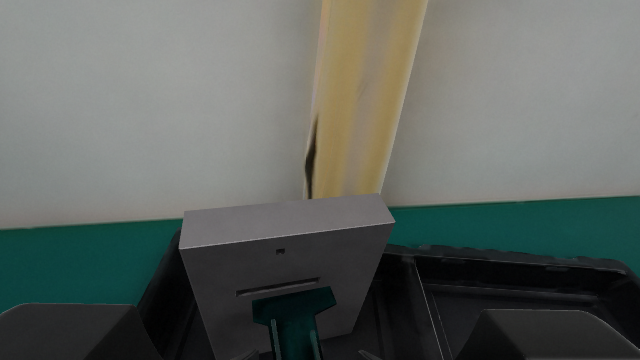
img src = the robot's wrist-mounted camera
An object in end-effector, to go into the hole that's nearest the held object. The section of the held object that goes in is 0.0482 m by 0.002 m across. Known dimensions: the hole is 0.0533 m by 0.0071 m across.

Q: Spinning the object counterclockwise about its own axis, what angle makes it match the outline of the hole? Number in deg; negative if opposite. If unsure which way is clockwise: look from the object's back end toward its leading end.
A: -3
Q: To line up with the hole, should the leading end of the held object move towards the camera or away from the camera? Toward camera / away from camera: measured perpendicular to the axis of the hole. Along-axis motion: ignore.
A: Away
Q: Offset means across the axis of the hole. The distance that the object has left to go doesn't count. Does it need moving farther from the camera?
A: Yes.
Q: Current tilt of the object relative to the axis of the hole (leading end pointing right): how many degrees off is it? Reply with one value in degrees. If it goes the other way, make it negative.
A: 0
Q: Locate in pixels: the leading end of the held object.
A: (291, 292)
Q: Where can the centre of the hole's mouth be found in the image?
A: (279, 286)
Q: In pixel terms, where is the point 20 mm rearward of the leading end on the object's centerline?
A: (298, 326)
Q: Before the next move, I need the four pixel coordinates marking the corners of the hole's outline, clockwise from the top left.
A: (235, 291), (320, 276), (319, 282), (236, 297)
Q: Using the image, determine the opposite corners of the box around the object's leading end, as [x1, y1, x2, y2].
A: [251, 283, 329, 302]
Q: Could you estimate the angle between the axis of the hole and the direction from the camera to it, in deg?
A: 60
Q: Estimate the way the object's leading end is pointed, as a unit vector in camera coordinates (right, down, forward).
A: [-0.25, -0.64, 0.73]
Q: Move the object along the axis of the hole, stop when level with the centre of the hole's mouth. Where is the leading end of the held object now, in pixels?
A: (289, 280)
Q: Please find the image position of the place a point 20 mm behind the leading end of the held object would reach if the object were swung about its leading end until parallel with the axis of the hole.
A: (297, 326)
